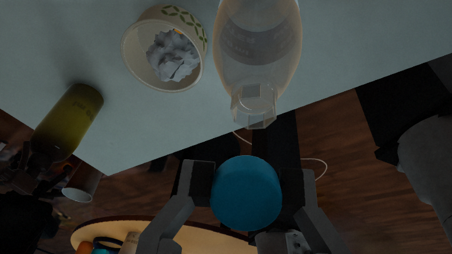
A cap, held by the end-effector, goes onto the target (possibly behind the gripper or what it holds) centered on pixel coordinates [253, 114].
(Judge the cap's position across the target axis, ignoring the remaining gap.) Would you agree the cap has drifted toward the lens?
No
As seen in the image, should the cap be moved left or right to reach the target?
Right
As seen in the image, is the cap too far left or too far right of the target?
Too far left
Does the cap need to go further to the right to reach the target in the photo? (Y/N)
Y
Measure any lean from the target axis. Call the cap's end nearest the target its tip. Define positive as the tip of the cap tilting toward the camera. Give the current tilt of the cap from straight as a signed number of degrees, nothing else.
-26
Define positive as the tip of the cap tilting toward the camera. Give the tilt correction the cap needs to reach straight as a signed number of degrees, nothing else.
26
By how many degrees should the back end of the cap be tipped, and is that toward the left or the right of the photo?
2°, toward the left.
